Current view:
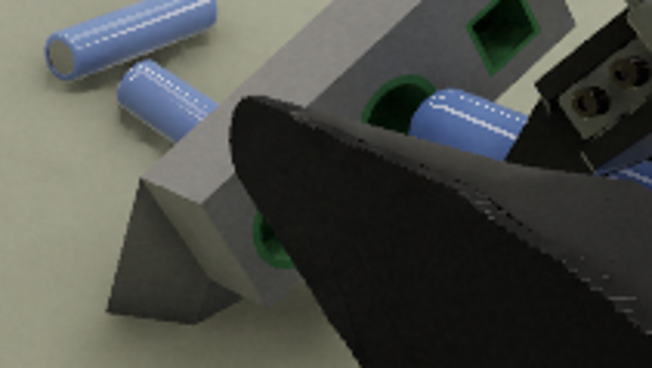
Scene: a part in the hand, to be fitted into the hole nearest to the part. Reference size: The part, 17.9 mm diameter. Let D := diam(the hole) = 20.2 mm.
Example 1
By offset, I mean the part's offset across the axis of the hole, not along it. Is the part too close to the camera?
No.
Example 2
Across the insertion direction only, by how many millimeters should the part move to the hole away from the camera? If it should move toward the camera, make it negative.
-3.4 mm
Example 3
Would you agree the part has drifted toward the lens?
No
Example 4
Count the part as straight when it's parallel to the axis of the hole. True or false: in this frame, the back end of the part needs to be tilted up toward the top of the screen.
True
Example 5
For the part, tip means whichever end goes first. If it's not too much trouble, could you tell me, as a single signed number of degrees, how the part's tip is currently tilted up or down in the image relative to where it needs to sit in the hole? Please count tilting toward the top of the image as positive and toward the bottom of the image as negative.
+6°
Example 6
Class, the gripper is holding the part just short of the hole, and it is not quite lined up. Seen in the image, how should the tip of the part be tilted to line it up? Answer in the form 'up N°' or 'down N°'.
down 6°
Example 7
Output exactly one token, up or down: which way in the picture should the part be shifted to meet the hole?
down
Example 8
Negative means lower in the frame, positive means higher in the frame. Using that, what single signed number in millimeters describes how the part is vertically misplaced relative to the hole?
+2.8 mm
